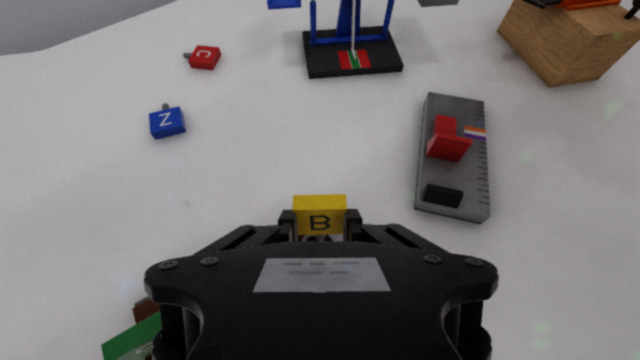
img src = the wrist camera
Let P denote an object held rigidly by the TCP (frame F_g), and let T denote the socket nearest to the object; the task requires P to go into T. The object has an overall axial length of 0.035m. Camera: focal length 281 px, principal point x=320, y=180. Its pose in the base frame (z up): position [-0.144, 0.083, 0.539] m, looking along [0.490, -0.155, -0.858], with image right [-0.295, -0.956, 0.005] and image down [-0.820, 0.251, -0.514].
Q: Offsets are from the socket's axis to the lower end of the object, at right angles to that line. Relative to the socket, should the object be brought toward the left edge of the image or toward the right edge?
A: It should be brought toward the left edge.

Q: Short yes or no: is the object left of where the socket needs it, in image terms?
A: No

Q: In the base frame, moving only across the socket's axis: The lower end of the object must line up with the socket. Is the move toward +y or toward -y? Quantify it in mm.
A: +y, 4.3 mm

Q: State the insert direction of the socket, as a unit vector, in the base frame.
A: [0.00, 0.00, -1.00]

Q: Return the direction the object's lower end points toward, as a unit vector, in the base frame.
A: [-0.16, 0.03, -0.99]

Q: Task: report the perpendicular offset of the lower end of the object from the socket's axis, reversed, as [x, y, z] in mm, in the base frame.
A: [0.9, 4.3, 0.0]

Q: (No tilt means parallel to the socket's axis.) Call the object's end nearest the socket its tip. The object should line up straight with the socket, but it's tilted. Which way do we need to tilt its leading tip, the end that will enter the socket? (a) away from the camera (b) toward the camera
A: a

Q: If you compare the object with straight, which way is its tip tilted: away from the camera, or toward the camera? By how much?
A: Toward the camera, 9.6 degrees

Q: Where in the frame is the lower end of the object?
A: x=320, y=237

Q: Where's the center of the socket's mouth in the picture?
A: x=313, y=243

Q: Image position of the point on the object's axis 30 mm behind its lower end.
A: x=319, y=207

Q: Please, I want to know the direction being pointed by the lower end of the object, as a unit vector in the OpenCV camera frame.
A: [0.01, 0.65, 0.76]

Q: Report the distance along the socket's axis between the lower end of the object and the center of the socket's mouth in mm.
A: 9.3 mm

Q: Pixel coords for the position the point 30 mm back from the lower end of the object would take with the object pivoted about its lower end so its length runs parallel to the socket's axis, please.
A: x=320, y=216

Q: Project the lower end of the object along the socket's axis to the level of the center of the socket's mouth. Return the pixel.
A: x=320, y=242

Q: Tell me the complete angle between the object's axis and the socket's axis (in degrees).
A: 9.6°
